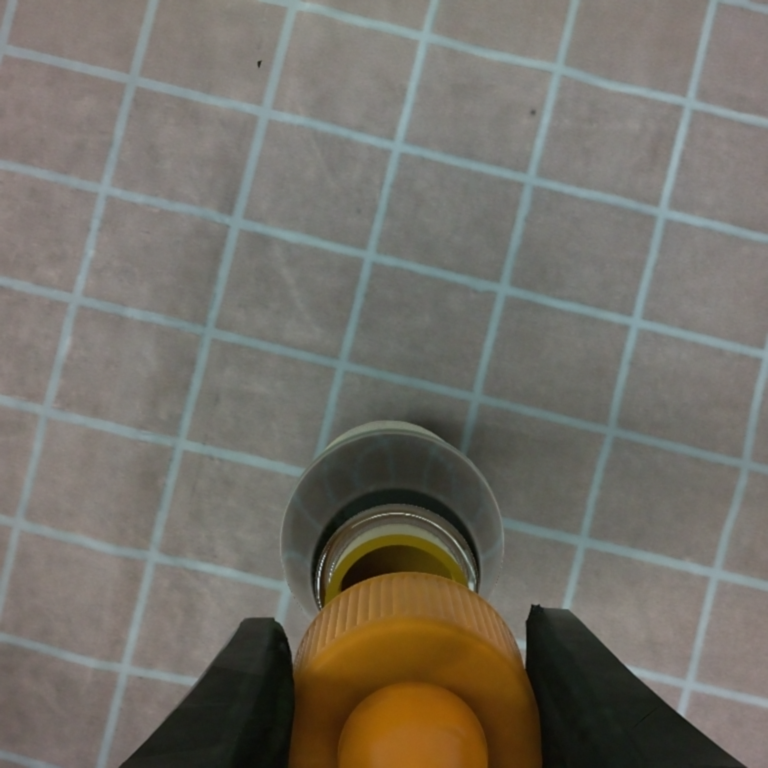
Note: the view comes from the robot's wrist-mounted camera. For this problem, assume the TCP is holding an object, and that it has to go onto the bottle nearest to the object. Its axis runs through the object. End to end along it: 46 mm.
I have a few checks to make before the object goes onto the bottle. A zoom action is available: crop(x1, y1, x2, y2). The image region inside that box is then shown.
crop(240, 358, 650, 768)
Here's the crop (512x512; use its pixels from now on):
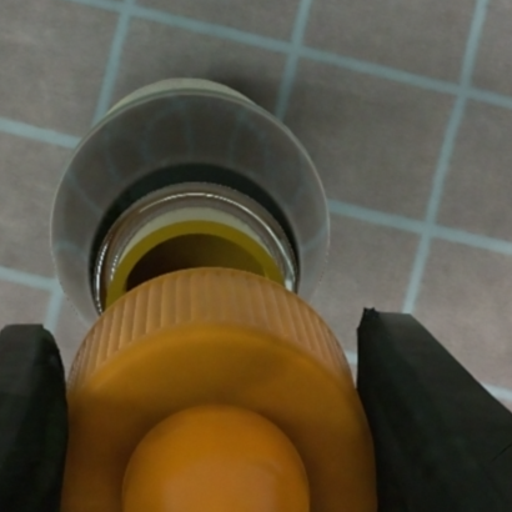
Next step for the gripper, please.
Swing the object's rear end 3° toward the top of the picture, pivoting on its leading end. Shift the object 2.5 mm toward the top of the picture. Then push it straight on.
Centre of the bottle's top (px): (197, 312)
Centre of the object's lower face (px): (210, 410)
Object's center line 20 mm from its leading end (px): (217, 497)
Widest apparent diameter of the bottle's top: 185 px
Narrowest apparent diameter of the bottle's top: 182 px
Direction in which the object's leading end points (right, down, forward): [-0.01, -0.04, 1.00]
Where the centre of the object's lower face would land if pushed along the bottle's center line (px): (201, 330)
